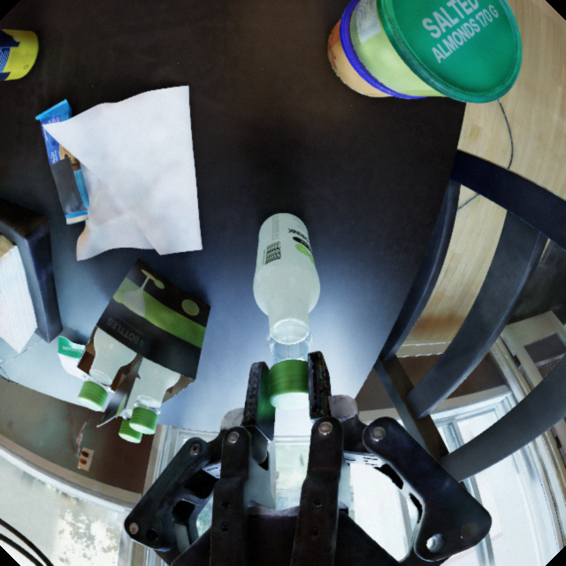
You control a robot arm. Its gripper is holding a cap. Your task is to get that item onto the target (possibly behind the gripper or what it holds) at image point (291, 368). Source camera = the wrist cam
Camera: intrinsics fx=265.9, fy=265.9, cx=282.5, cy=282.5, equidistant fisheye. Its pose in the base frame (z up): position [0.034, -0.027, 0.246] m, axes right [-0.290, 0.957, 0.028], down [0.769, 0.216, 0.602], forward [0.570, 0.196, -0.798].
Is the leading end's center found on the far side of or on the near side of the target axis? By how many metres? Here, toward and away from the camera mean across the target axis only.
0.0024 m to the near side
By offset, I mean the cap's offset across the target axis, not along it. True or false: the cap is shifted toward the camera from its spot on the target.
True
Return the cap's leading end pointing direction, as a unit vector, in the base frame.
[-0.07, 0.00, -1.00]
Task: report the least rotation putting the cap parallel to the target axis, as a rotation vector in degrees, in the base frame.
[0, -4, 0]
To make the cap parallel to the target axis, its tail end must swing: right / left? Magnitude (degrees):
1.4° right
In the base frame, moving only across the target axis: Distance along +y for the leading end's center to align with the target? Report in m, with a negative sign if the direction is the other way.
0.0004
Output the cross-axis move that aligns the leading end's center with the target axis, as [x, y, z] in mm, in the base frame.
[2.4, 0.4, 0.0]
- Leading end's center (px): (292, 371)
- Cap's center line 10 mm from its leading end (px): (293, 388)
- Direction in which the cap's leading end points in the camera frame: [-0.01, -0.65, 0.76]
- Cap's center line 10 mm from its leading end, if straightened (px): (293, 387)
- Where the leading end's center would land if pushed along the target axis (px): (292, 365)
